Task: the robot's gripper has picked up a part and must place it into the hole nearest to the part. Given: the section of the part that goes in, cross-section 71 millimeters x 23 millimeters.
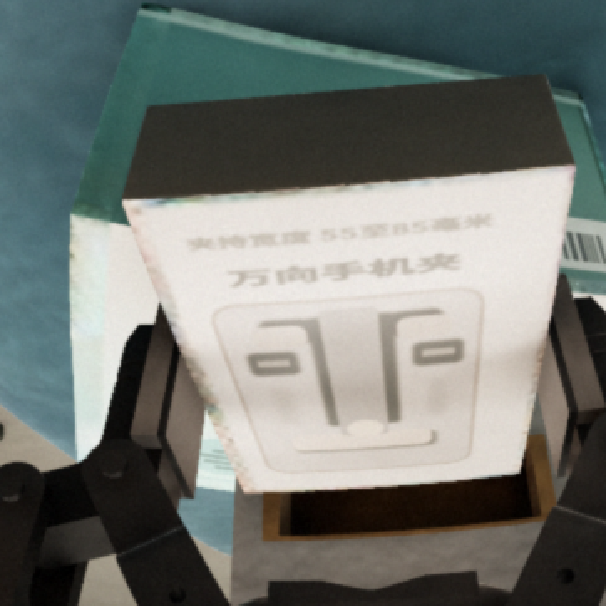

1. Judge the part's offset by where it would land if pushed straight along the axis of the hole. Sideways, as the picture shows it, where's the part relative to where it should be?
Too far left
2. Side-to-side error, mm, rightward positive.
-5.6 mm
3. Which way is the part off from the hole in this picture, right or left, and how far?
Left, 5.6 mm
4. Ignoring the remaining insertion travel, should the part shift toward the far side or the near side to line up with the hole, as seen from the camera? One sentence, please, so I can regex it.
It should shift toward the near side.
